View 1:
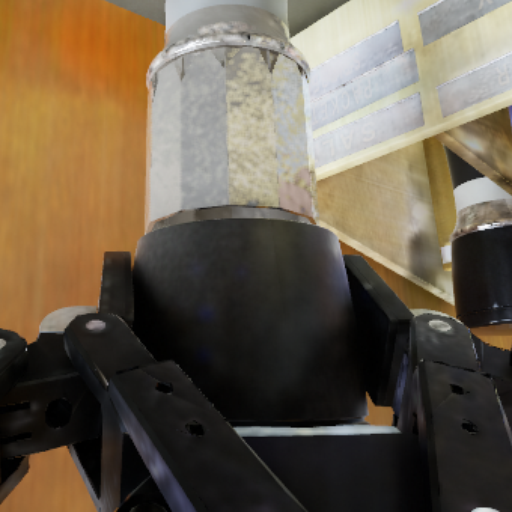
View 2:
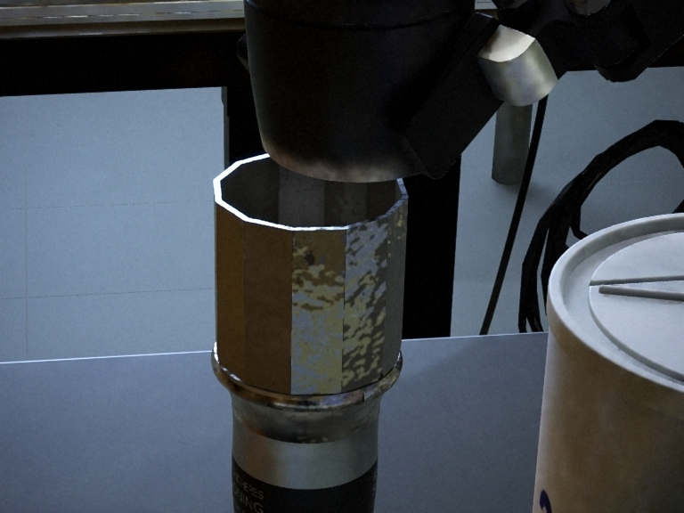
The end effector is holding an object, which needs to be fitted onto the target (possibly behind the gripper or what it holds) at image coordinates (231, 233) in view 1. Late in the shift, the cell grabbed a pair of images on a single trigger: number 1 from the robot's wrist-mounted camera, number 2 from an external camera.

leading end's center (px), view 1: (236, 241)
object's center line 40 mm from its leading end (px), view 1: (241, 405)
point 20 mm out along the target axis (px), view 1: (234, 302)
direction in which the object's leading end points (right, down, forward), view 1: [-0.01, -0.96, 0.29]
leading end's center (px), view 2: (359, 141)
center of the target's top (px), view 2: (310, 187)
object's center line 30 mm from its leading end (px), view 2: (359, 33)
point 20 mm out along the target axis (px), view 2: (312, 115)
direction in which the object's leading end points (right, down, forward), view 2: [0.01, 0.87, 0.49]
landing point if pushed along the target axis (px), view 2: (358, 167)
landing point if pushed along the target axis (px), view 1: (234, 213)
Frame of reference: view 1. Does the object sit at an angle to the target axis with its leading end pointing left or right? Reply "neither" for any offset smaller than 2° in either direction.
neither
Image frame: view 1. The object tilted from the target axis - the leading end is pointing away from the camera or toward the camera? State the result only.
toward
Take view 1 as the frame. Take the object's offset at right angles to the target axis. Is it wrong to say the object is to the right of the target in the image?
No
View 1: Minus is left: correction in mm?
-1.1 mm
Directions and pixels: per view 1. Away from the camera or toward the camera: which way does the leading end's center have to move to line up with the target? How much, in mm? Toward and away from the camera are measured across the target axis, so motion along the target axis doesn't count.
away, 18.3 mm
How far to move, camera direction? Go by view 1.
18.3 mm away from the camera.
